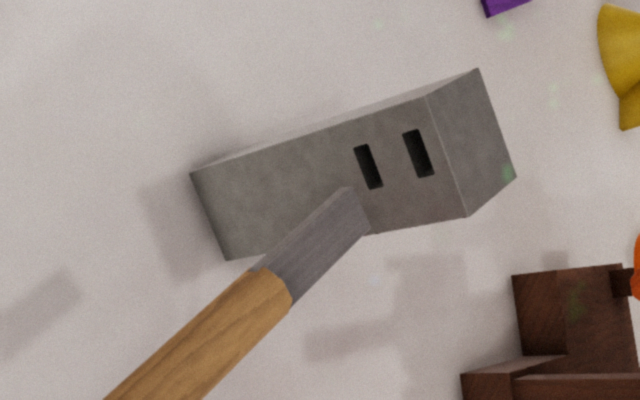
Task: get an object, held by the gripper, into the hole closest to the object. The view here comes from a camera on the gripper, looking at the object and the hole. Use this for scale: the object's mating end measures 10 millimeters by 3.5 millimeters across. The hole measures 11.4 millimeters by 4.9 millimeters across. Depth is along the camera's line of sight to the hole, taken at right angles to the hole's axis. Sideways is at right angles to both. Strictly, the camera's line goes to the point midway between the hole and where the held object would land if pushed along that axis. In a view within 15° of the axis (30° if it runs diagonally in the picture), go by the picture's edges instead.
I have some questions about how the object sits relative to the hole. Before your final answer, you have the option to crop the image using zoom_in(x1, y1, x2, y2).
zoom_in(240, 70, 500, 330)
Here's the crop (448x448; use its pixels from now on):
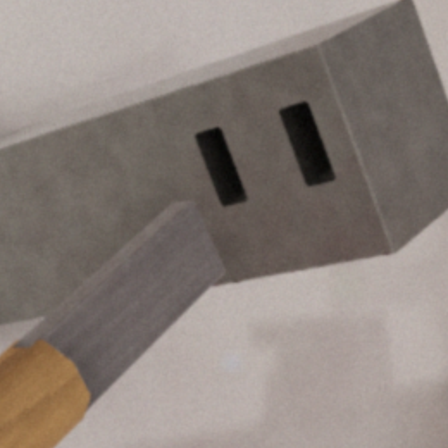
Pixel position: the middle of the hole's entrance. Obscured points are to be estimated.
x=307, y=144
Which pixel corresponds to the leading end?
x=200, y=236
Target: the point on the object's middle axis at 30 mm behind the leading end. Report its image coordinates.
x=39, y=388
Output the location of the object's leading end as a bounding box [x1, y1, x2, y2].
[173, 198, 228, 272]
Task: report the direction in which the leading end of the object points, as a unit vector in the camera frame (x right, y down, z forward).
[0.59, -0.52, 0.62]
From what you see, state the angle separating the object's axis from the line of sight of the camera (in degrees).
50 degrees
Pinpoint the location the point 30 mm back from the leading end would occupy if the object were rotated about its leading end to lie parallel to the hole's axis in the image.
x=36, y=343
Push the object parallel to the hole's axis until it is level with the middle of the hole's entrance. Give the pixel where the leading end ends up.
x=317, y=159
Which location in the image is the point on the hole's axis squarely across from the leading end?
x=188, y=219
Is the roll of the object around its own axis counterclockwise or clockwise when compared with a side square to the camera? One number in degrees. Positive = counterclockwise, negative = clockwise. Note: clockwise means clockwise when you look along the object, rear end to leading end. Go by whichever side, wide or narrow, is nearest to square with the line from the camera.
-28
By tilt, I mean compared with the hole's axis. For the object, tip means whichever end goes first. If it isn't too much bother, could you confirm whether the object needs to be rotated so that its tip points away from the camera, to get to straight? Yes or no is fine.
Yes
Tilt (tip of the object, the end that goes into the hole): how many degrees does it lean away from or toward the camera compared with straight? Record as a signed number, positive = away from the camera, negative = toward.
-8°
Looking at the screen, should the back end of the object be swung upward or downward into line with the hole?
upward
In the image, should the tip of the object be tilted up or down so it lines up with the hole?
down
